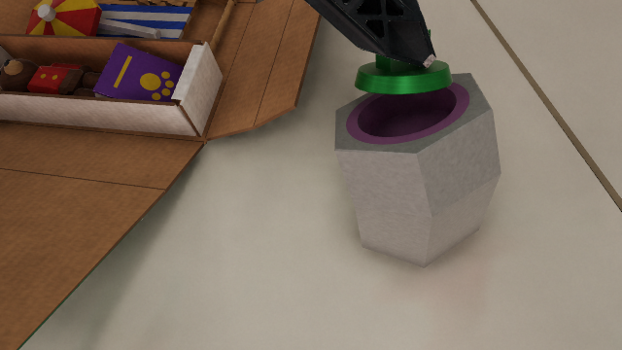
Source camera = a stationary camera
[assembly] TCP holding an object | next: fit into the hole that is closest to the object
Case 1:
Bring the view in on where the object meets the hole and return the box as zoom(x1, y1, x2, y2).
zoom(350, 0, 520, 170)
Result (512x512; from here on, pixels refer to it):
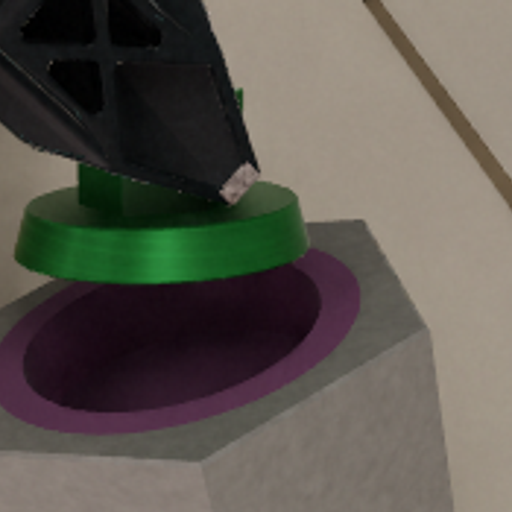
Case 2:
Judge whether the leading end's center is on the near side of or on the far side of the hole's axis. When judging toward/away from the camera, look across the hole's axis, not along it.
Far side
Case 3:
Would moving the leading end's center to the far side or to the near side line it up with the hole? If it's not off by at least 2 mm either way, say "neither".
Near side
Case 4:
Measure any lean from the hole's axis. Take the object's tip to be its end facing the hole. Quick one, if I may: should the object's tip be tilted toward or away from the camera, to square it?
Away
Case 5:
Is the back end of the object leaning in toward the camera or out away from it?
away
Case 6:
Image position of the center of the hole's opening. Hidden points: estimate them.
[166, 329]
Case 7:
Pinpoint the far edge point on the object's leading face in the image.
[144, 222]
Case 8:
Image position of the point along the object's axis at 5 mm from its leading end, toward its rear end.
[158, 216]
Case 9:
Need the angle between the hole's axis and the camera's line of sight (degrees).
62.5
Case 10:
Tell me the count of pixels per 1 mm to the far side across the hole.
3.2
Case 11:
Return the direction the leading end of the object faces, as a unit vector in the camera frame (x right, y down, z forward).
[0.07, 0.92, 0.40]
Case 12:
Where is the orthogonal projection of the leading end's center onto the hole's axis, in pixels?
[152, 270]
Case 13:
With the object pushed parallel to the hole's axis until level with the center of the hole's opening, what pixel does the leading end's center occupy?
[172, 309]
